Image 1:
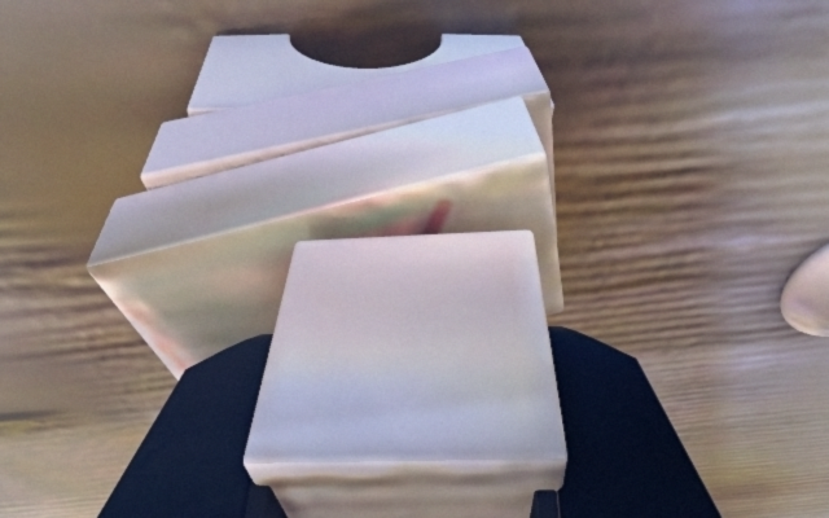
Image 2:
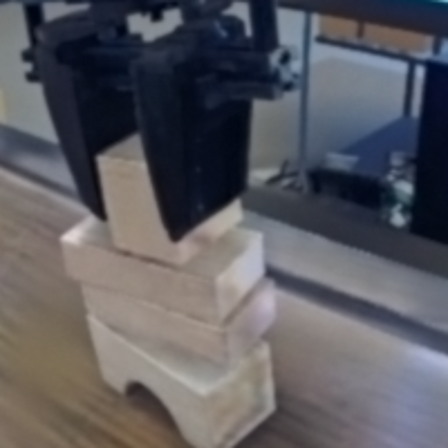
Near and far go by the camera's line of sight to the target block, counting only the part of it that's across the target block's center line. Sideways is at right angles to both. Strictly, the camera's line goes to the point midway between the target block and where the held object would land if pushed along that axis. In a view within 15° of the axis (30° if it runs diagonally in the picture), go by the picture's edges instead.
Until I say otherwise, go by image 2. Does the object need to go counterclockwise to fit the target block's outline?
Yes
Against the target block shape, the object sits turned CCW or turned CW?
CW
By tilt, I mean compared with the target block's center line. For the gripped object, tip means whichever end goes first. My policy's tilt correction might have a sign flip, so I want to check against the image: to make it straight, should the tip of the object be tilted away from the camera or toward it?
The tip should be tilted away from the camera.
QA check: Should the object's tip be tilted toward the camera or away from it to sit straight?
The tip should be tilted 4° away from the camera.
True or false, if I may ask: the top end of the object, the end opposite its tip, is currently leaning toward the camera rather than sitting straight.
False
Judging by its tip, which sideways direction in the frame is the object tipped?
Right
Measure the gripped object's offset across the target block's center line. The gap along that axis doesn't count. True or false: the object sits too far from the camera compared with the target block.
False
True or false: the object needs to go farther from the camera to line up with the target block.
True
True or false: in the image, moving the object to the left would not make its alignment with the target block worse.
True
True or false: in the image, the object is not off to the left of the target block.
True
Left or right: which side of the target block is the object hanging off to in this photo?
right
